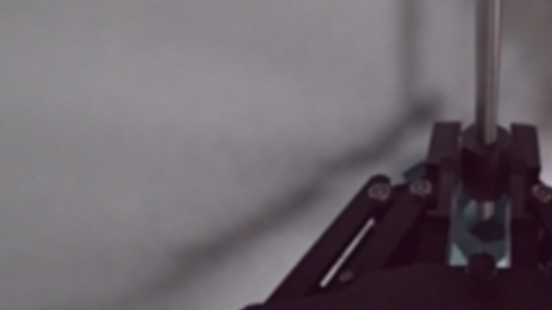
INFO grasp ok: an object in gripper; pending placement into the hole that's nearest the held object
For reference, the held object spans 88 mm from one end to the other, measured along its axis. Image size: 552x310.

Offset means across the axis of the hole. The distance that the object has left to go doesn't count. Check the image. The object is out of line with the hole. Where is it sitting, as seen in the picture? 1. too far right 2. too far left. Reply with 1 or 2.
2
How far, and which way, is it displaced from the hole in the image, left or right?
2.3 mm left
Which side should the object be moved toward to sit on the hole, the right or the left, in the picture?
right
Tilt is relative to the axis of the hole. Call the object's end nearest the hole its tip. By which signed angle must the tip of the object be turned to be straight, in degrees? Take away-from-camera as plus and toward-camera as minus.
+17.6°
